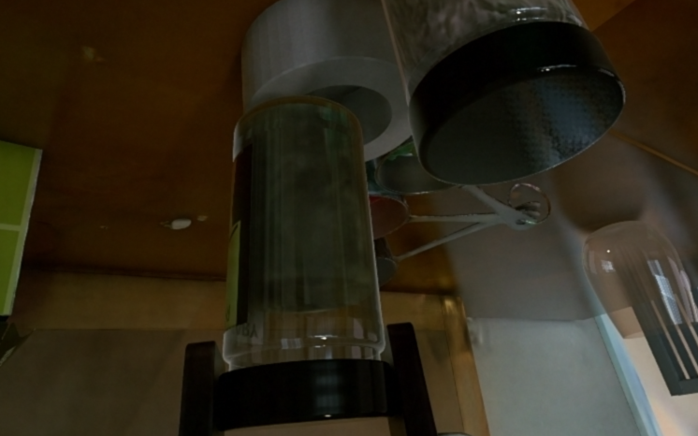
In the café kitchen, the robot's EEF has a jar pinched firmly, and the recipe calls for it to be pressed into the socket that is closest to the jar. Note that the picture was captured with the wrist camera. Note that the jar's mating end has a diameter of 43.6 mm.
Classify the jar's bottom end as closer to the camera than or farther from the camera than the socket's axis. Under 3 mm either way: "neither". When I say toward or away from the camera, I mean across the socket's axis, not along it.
Closer
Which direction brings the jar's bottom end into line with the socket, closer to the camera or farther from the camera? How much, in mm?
16.2 mm farther
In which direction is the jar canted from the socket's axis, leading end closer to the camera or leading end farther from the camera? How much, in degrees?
0°
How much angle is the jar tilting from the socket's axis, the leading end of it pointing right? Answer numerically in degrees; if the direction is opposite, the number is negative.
4
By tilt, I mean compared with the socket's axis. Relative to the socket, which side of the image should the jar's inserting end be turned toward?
Left
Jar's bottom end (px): [298, 131]
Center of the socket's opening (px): [336, 122]
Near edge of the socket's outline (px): [334, 85]
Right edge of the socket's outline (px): [392, 115]
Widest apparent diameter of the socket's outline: 113 px
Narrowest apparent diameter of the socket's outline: 66 px
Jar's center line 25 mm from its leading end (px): [300, 196]
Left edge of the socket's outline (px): [280, 129]
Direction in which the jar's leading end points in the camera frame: [-0.07, -0.87, 0.49]
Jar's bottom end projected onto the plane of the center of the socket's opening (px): [295, 101]
